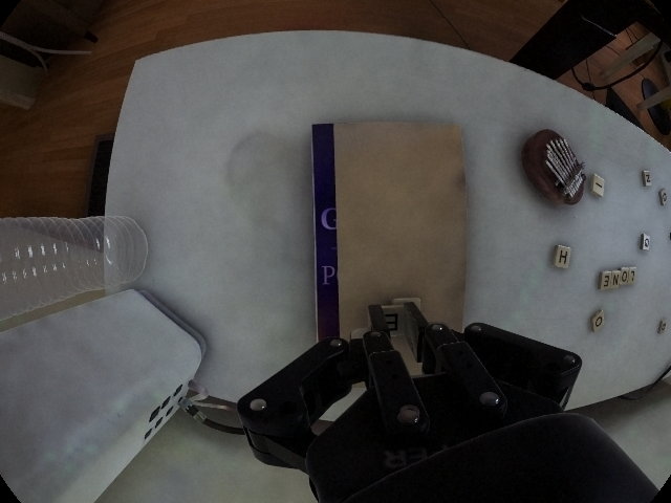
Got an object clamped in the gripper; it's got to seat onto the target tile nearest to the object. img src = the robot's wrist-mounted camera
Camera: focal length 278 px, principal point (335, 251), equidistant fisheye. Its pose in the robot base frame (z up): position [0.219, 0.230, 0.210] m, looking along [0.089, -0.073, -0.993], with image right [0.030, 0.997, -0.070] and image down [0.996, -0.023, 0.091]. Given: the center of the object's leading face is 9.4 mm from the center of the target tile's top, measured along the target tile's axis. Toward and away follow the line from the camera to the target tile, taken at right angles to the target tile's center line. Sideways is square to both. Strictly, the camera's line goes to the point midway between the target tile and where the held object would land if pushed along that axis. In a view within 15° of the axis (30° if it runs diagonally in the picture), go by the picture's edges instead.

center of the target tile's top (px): (406, 313)
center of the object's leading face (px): (389, 319)
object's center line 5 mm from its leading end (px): (391, 322)
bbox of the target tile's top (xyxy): [391, 298, 420, 327]
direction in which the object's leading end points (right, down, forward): [0.01, -0.08, 1.00]
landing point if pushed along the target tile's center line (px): (388, 315)
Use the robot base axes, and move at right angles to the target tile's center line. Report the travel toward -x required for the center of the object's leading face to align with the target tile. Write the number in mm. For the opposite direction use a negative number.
0.8
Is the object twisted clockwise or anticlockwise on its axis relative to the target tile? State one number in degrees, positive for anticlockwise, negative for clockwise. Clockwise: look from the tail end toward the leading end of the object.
0
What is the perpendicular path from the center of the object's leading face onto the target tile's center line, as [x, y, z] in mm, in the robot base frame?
[-0.8, 12.4, 0.0]
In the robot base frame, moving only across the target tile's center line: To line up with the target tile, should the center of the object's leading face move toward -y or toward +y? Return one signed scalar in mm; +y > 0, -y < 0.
12.4
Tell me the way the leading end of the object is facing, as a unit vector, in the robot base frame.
[0.01, -0.06, -1.00]
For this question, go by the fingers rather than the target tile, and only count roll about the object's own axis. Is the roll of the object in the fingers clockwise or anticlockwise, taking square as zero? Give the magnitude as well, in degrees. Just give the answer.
2° clockwise
